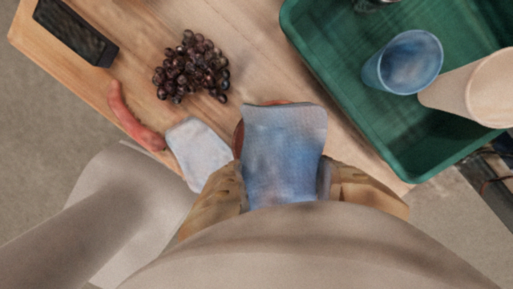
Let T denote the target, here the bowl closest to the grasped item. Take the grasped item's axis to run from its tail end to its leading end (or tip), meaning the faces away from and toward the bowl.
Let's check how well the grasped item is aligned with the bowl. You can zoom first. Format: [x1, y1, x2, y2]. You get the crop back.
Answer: [210, 50, 420, 260]
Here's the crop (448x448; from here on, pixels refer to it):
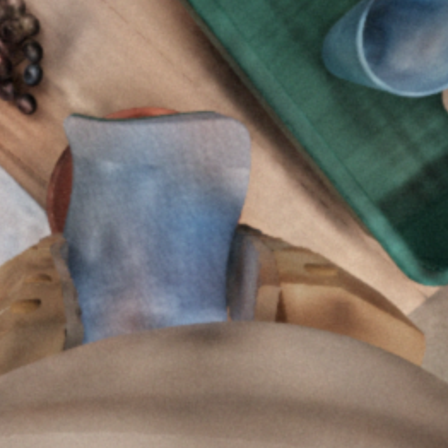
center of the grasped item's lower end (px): (147, 243)
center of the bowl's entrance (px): (142, 206)
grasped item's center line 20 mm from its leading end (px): (148, 262)
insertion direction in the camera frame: [0.08, -0.24, 0.97]

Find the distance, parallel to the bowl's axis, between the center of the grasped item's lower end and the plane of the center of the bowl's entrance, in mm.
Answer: Unclear from nearly end-on: about 118 to 150 mm. A look from the side would settle it.

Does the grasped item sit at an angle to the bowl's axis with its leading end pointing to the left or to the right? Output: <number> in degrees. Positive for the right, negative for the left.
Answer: 1

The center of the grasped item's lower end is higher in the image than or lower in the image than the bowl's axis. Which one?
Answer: higher

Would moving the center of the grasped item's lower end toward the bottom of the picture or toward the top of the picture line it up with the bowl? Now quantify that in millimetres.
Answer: 14.8 mm down
